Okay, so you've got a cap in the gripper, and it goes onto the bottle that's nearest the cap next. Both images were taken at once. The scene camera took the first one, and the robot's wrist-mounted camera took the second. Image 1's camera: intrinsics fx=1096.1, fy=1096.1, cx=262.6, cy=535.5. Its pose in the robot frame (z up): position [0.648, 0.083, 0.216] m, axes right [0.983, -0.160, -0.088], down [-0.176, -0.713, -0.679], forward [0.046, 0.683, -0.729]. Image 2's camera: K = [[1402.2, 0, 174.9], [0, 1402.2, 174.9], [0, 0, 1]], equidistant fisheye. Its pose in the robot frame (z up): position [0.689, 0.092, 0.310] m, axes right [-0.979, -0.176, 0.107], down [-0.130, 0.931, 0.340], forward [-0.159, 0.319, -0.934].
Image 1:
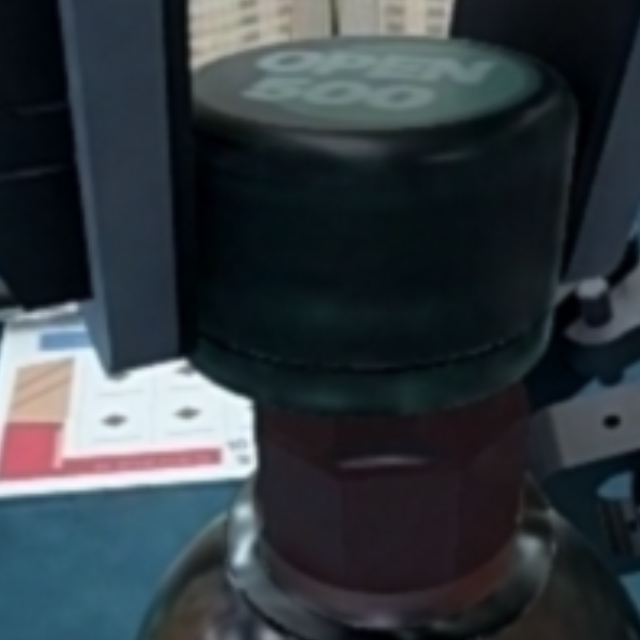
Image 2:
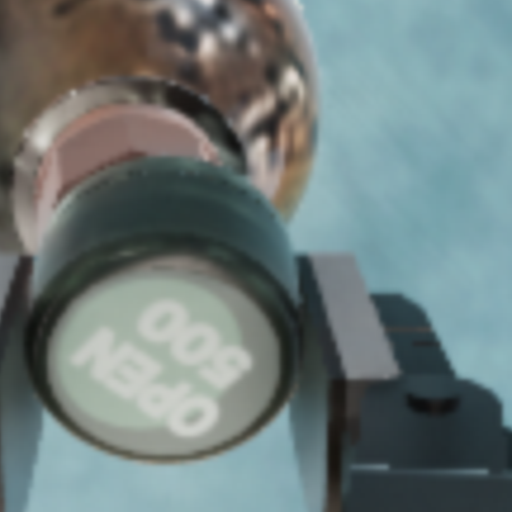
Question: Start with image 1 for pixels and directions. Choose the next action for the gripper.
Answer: Swing the cap's rear end 2.2 deg left and 10.3 deg closer to the camera, pivoting on its leading end. Move the cap 2.0 mm right and 1.0 mm farther from the camera. Then guide it straight on.
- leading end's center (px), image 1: (359, 325)
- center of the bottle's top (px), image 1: (384, 384)
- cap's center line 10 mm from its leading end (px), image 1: (361, 203)
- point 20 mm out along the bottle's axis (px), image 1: (382, 168)
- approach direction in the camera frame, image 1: [0.09, 0.68, 0.73]
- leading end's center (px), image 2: (165, 267)
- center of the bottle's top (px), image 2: (141, 246)
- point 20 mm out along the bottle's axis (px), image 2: (157, 319)
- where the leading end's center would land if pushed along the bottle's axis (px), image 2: (160, 244)
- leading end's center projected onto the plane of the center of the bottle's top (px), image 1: (361, 392)
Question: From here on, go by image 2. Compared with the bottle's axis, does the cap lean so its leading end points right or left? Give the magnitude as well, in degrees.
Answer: 7.6 deg right
